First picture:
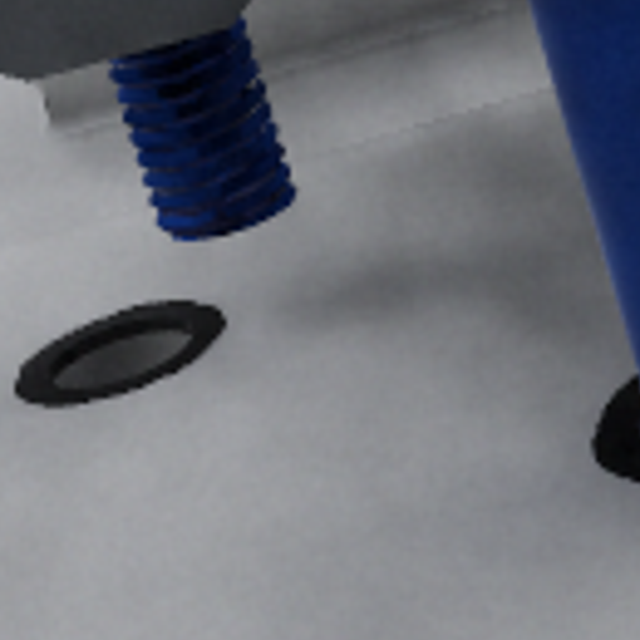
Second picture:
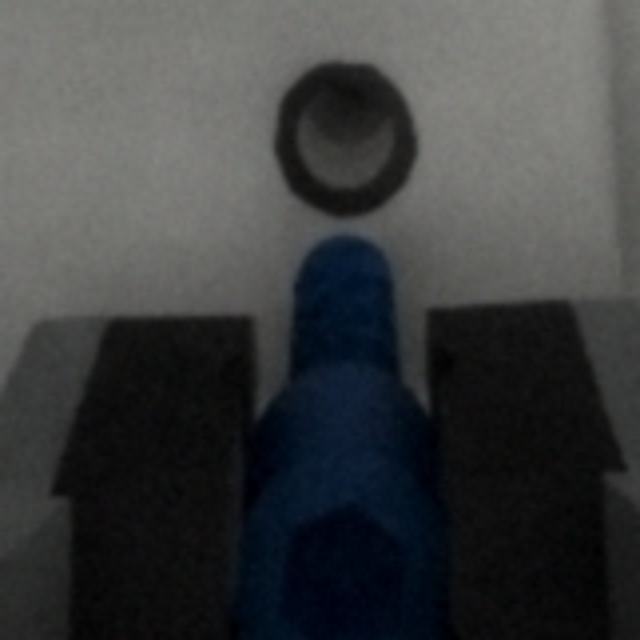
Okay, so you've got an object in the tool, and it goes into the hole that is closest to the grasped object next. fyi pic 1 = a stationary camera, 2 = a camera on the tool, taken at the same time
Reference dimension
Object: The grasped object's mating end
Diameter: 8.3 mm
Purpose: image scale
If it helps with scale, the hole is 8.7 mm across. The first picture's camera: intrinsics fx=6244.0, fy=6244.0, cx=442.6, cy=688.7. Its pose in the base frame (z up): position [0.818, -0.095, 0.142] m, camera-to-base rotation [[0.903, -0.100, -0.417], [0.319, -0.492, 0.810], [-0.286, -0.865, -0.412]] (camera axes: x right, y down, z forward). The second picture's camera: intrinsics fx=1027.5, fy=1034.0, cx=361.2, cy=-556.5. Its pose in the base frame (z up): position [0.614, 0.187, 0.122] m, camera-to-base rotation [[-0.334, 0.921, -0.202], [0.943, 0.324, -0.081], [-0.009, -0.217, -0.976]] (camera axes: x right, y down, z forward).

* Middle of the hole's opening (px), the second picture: (345, 138)

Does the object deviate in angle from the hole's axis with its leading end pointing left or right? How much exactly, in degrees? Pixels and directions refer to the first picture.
Left, 1 degree
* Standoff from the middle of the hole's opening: 0.64 cm
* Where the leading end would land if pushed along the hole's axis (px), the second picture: (346, 245)
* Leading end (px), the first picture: (227, 212)
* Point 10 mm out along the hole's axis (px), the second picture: (342, 192)
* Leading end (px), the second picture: (344, 286)
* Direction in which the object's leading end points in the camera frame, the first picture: [0.28, 0.88, 0.39]
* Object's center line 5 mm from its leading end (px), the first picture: (201, 132)
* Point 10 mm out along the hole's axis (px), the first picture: (65, 195)
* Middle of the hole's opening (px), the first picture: (119, 352)
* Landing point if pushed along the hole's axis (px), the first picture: (261, 312)

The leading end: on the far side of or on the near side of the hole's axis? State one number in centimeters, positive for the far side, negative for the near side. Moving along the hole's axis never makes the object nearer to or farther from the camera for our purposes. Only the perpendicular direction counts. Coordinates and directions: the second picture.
0.85

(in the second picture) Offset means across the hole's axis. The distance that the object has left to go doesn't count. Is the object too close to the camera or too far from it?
Too far
